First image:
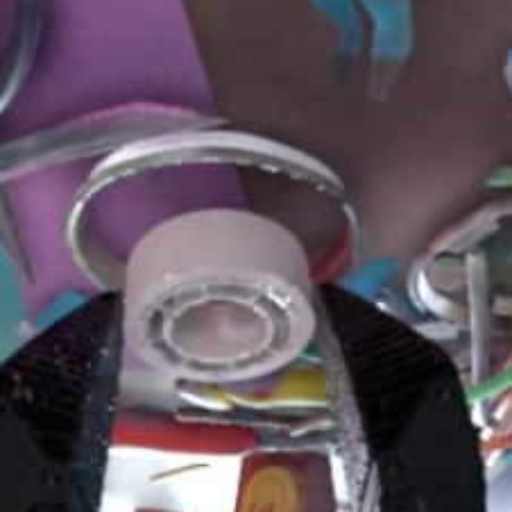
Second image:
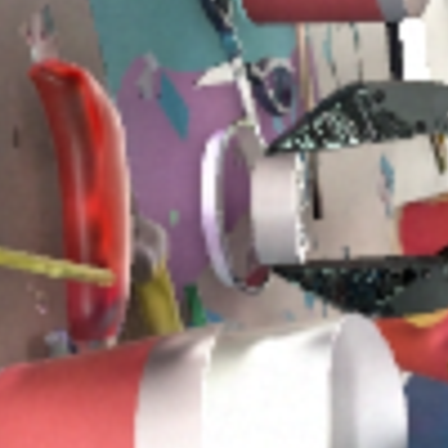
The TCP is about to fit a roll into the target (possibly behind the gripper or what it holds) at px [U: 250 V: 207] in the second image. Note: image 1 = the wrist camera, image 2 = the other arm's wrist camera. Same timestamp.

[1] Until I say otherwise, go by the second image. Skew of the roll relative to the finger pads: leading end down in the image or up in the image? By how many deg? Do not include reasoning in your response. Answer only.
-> 0°
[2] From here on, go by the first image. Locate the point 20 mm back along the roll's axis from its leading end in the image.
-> (219, 330)
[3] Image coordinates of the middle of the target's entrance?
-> (213, 250)
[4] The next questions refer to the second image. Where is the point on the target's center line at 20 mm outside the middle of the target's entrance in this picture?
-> (289, 204)
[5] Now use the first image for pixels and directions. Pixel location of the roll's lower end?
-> (217, 274)
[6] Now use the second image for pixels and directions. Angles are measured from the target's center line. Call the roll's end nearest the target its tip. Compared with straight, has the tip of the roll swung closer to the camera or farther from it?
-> closer
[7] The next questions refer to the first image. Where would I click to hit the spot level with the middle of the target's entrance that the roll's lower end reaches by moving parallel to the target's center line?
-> (218, 257)
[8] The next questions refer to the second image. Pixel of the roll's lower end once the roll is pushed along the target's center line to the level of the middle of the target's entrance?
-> (247, 211)
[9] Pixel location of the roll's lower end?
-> (258, 210)
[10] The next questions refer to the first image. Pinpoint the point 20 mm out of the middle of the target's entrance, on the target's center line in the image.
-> (211, 312)
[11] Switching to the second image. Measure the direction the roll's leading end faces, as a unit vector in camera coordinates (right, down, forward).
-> [-0.97, 0.02, 0.25]
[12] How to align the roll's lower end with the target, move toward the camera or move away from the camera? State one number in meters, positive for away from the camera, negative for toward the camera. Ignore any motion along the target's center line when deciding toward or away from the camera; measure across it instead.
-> 0.0037
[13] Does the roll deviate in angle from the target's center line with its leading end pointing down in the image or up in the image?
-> Up
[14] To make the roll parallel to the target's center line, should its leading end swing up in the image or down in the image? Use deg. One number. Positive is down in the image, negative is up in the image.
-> 2
